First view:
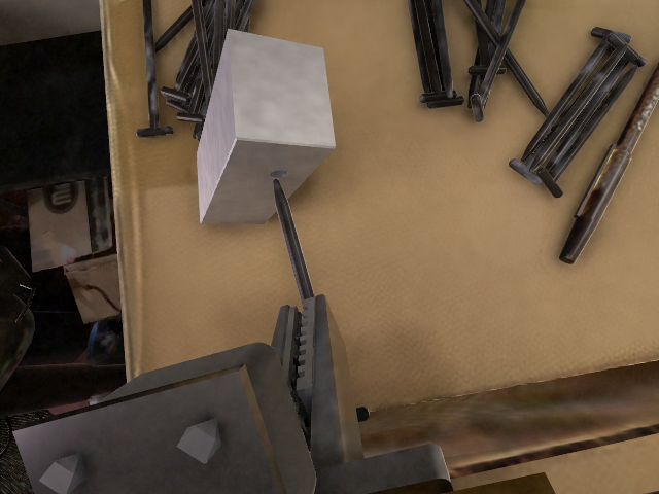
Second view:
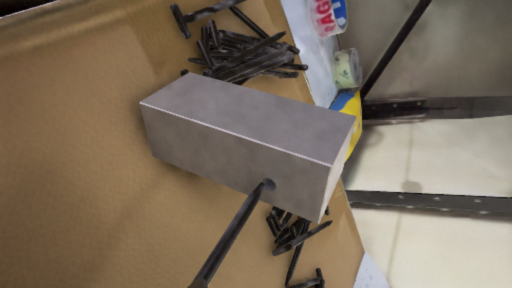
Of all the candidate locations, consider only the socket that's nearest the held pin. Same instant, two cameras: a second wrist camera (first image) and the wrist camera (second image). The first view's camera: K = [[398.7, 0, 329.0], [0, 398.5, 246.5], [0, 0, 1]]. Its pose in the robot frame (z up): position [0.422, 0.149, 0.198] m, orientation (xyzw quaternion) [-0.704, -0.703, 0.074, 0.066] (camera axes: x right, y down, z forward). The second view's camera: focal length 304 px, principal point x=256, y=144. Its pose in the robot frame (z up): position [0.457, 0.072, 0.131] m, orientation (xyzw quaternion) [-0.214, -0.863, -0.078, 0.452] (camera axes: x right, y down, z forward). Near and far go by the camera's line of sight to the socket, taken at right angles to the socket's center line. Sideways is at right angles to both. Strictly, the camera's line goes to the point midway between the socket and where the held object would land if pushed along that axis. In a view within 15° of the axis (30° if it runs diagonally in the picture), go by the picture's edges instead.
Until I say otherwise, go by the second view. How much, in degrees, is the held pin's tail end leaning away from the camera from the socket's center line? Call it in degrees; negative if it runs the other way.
11
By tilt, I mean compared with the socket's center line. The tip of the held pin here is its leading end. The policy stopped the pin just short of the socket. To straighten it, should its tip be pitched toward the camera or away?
Its tip should be pitched away from the camera.
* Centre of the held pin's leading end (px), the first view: x=275, y=179
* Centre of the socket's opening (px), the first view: x=279, y=174
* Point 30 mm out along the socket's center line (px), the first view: x=287, y=255
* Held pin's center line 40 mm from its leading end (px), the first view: x=304, y=285
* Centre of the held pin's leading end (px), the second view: x=263, y=183
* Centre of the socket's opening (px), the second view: x=268, y=184
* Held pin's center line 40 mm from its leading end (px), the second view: x=207, y=271
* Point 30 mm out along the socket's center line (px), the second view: x=230, y=239
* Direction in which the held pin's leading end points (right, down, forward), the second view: [0.48, -0.67, 0.57]
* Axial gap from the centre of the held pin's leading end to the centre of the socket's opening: 1.3 mm
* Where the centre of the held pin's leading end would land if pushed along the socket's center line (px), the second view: x=264, y=181
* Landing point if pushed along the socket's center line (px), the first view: x=274, y=176
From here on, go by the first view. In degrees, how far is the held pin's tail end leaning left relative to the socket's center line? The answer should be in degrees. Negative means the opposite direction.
-10
